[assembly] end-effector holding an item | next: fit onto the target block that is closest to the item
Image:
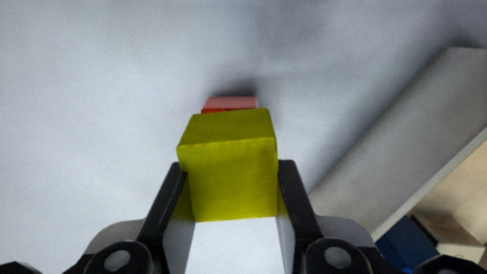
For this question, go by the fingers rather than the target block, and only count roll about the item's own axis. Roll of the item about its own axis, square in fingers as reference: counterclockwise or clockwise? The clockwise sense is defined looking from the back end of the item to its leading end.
Counterclockwise
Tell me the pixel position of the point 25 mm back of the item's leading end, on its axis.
[231, 179]
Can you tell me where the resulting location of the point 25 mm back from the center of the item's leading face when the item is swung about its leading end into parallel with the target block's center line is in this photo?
[231, 174]
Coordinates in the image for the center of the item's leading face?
[234, 144]
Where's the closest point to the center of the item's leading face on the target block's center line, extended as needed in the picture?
[226, 160]
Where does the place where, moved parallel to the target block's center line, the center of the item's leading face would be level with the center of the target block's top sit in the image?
[236, 122]
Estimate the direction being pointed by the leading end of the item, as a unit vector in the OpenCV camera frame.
[0.00, -0.43, 0.90]
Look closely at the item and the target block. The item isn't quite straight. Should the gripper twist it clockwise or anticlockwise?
clockwise
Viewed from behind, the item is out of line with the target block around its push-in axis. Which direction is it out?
Counterclockwise
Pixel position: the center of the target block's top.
[230, 136]
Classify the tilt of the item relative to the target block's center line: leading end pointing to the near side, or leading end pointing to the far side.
Near side
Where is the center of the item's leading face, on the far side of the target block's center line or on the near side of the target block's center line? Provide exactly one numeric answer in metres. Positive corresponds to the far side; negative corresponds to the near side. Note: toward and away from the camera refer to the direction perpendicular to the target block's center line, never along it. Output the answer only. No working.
-0.0075
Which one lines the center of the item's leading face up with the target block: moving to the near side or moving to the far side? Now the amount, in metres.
Far side, 0.0075 m
